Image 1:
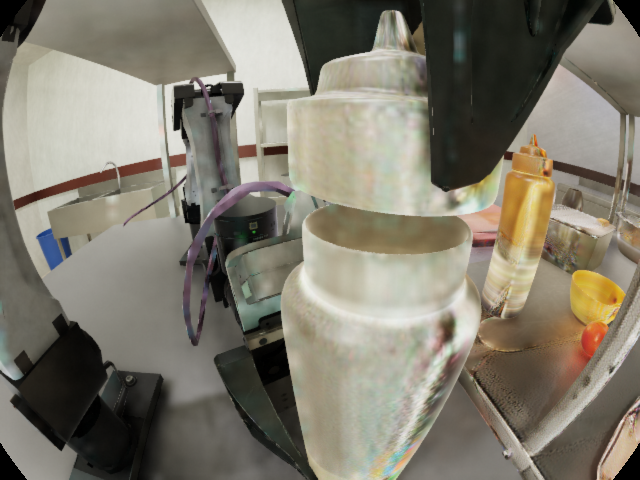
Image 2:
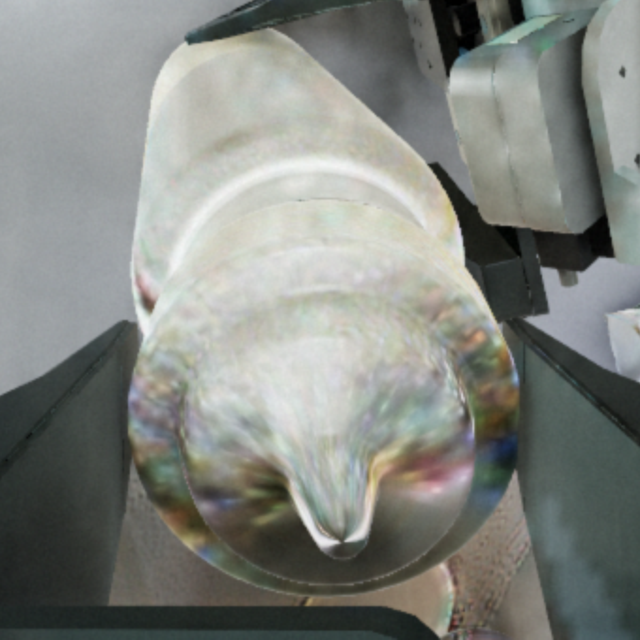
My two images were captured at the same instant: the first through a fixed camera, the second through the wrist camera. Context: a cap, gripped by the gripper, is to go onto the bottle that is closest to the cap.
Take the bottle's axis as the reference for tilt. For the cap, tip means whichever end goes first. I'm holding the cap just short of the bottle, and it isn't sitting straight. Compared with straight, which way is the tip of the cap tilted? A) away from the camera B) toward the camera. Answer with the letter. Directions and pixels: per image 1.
A

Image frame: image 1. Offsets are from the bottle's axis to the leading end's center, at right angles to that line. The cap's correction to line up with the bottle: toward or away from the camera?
Away

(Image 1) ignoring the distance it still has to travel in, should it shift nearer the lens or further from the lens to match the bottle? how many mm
further from the lens, 2 mm

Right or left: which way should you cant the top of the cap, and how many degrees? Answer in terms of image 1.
Left, 3 degrees

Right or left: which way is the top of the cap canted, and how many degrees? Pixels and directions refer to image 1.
Right, 3 degrees

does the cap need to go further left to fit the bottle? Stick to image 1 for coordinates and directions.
yes

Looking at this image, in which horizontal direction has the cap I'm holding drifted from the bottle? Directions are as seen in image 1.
To the right.
